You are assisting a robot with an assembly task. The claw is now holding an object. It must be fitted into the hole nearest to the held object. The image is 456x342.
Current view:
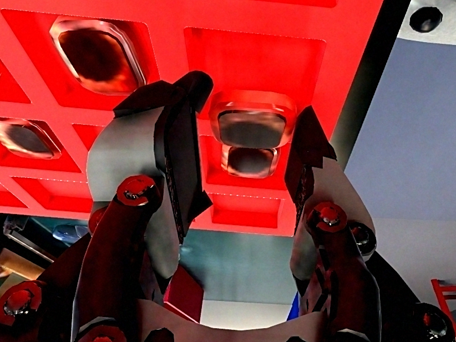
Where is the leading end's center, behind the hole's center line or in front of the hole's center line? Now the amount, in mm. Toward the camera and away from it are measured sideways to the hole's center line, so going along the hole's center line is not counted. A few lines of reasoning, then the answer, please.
Leading end at (252, 111), hole at (252, 85)
Gap along the axis ≈ 11.5 mm
Pushed straight in, it lands at (254, 91)
Its miss has a component of 5.2 px away from the viewer
Scale that way ≈ 1.69 px/mm
Offset = 5.2 / 1.69 = 3.1 mm
Answer: 3.1 mm behind
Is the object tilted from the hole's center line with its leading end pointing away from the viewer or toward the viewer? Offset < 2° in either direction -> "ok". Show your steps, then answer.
If it were straight, the object would be seen about 49° from end-on
It's seen about 62° from end-on
Its rear end leans 62 - 49 = 13° away from the viewer, so its leading end points toward the viewer
Answer: toward
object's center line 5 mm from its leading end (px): (251, 122)
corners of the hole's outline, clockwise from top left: (183, 26), (331, 40), (303, 129), (193, 119)
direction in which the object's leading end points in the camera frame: [0.06, -0.91, 0.41]
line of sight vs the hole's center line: 45°
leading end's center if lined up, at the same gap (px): (251, 106)
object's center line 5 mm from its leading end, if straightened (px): (251, 121)
